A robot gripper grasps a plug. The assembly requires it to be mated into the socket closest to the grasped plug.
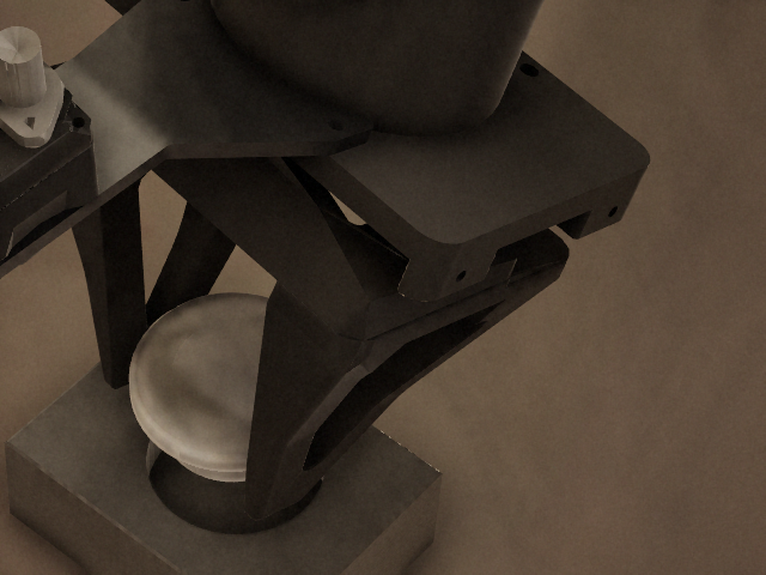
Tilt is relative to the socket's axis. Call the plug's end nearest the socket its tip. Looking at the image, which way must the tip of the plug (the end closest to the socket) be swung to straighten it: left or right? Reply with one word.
left
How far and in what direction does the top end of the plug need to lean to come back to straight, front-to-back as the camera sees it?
3.5° away from the camera
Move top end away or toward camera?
away
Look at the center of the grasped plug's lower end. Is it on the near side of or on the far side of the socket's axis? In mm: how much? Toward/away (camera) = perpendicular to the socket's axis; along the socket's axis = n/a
far side, 3.1 mm
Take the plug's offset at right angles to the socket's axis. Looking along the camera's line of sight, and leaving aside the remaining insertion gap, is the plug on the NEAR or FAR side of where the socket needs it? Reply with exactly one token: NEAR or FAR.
FAR
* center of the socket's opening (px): [236, 460]
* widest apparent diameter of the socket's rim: 179 px
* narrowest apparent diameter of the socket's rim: 145 px
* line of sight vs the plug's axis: 33.3 degrees
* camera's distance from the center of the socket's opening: 56.5 cm
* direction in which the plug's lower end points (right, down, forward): [-0.02, 0.59, 0.81]
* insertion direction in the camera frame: [-0.06, 0.64, 0.77]
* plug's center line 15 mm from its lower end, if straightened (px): [235, 376]
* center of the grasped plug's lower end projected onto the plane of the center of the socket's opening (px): [233, 448]
